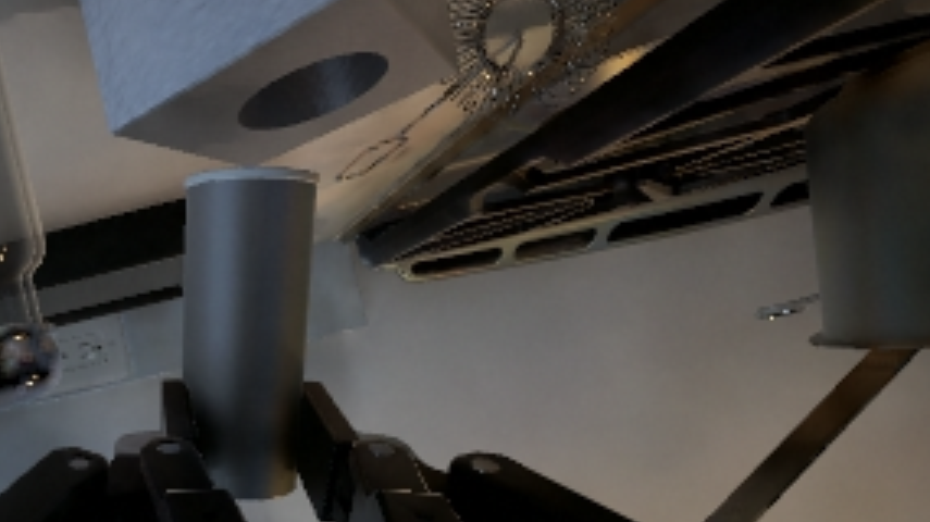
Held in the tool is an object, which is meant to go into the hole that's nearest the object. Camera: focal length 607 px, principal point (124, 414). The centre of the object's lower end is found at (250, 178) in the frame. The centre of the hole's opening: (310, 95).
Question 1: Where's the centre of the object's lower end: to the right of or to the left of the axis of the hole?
left

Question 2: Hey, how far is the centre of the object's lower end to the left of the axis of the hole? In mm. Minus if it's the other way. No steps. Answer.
17.6

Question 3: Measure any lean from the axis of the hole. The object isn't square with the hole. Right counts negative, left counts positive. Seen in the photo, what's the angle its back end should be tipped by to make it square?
-15°

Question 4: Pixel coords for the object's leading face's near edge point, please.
(242, 166)

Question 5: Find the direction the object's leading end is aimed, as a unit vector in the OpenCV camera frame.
[0.01, -0.98, -0.21]

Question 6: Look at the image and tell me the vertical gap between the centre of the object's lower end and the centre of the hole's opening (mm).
15.5 mm

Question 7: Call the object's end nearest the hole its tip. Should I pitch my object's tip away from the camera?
Yes.

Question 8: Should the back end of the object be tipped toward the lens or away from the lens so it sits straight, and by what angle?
Toward the lens, 5°

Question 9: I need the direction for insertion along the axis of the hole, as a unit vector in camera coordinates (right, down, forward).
[-0.22, -0.97, -0.05]

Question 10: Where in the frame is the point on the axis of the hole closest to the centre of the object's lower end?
(323, 158)

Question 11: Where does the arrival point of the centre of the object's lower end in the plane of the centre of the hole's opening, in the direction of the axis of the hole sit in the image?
(237, 117)

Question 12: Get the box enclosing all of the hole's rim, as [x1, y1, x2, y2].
[237, 52, 388, 130]

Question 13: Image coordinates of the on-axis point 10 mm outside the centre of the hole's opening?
(318, 136)

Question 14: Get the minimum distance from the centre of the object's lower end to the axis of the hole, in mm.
17.9 mm
